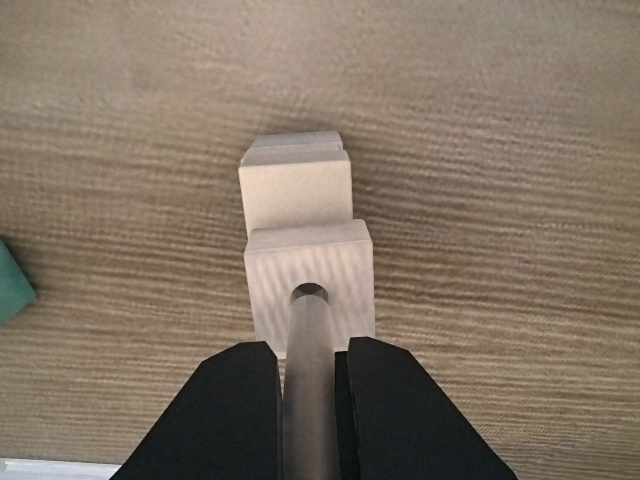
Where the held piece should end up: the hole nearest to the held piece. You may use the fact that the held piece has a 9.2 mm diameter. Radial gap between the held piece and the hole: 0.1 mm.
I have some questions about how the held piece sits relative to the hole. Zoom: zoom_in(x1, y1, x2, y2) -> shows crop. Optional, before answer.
zoom_in(200, 250, 380, 430)
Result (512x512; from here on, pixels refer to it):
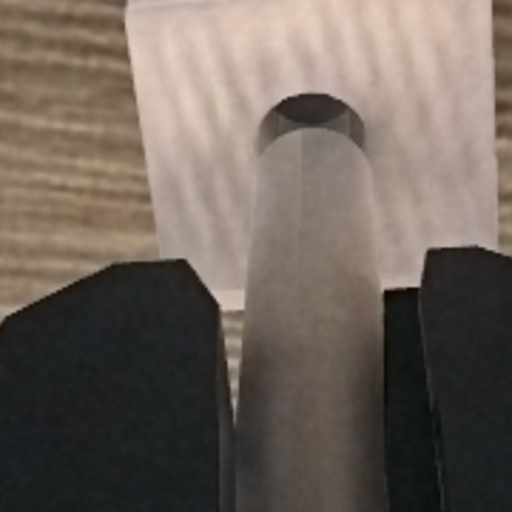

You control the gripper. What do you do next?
Shift the held piece 2.4 mm further from the camera. Then guide it straight in.

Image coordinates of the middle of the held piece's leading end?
(312, 177)

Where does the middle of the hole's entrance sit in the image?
(312, 146)

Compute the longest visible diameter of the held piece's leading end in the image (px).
117 px

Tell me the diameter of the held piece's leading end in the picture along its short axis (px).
101 px

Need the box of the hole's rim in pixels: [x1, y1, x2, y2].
[255, 96, 368, 194]

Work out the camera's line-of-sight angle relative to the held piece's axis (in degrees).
31 degrees

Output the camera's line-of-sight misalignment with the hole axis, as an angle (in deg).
29 degrees

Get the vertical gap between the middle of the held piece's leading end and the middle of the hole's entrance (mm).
9.2 mm

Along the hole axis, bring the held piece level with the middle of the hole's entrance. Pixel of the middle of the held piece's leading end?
(312, 121)
